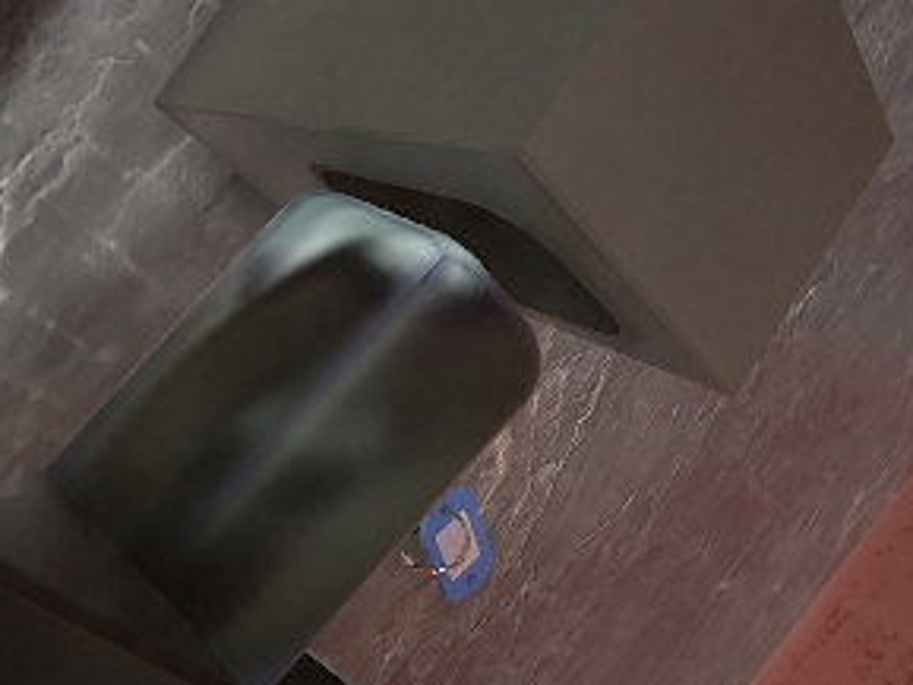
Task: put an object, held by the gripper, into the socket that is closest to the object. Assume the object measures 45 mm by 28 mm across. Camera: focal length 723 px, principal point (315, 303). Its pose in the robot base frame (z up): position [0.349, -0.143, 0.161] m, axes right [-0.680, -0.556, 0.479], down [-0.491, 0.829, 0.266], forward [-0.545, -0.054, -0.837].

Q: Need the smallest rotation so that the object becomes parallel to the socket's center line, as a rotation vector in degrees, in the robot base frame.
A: [6, 0, 7]

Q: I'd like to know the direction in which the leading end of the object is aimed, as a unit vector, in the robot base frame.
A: [-0.12, -0.99, 0.10]

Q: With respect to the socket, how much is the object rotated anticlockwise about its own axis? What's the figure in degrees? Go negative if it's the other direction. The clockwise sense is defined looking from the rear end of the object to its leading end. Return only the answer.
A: 4

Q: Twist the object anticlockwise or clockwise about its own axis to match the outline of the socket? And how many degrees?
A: Clockwise, 4°

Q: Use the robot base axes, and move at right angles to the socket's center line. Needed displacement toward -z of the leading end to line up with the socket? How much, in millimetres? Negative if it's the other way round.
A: 6

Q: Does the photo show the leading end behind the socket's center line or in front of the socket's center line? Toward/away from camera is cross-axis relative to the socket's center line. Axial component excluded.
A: In front

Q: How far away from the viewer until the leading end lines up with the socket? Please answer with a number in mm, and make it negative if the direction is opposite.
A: 9

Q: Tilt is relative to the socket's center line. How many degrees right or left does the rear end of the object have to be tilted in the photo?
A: 9° right.

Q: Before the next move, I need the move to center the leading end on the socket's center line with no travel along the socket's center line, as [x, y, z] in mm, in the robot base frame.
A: [-7.6, 0.0, -5.6]
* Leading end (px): (430, 252)
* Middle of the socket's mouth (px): (454, 246)
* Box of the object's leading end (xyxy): [329, 179, 559, 345]
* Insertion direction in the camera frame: [0.56, -0.83, 0.05]
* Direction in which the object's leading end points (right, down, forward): [0.67, -0.74, 0.03]
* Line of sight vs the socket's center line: 77°
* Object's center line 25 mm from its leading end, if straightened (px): (329, 405)
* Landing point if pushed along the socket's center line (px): (448, 225)
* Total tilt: 9°
